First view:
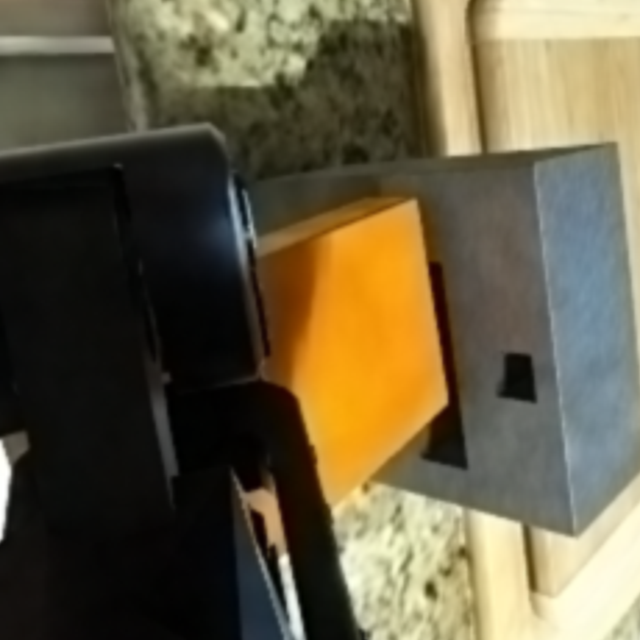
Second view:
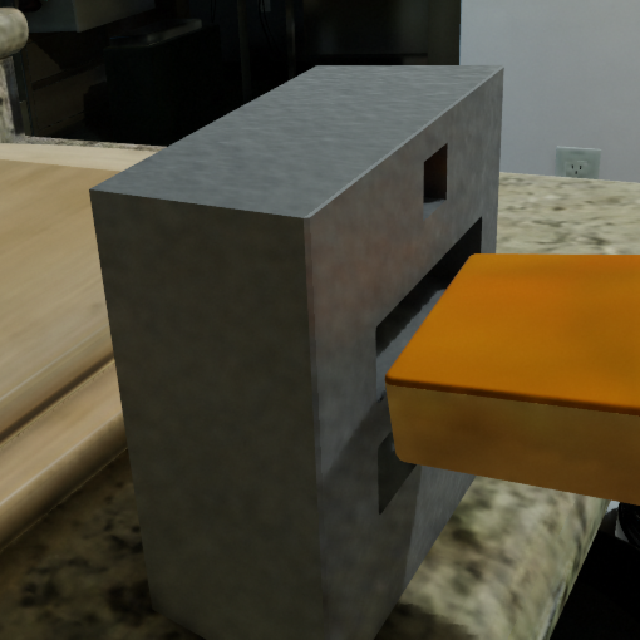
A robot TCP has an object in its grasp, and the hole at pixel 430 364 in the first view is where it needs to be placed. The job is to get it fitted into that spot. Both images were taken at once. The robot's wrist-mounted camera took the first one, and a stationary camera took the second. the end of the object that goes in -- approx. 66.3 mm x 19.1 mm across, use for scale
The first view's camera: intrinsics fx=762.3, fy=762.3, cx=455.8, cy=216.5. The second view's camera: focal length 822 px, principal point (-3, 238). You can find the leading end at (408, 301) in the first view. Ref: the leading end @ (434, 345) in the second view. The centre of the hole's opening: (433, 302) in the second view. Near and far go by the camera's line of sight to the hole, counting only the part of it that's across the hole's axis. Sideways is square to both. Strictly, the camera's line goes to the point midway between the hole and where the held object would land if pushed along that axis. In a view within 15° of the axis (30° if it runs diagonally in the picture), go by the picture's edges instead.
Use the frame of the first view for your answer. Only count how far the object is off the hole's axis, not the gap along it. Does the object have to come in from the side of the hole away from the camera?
No
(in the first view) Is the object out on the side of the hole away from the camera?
No
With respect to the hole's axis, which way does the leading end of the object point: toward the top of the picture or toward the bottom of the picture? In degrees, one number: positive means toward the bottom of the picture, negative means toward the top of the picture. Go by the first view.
-7
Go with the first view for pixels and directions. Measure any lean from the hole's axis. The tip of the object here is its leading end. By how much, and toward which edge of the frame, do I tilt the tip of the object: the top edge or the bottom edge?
7° toward the bottom edge
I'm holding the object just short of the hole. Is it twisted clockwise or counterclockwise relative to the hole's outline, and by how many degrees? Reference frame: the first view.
Clockwise, 2 degrees.
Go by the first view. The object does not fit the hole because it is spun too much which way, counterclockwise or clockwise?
clockwise
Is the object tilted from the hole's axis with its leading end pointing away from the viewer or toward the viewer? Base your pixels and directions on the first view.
away
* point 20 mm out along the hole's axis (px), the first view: (387, 387)
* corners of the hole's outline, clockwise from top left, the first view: (392, 260), (441, 262), (468, 470), (419, 458)
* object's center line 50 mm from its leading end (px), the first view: (300, 370)
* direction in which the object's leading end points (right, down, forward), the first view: [0.49, -0.25, 0.83]
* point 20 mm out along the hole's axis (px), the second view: (526, 320)
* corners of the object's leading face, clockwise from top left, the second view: (470, 252), (478, 322), (391, 461), (378, 375)
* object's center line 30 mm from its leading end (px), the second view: (600, 359)
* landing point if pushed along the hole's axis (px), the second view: (395, 337)
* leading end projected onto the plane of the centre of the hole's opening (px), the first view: (426, 294)
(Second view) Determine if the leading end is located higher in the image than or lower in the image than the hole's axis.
lower
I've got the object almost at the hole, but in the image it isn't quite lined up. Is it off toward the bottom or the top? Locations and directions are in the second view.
bottom
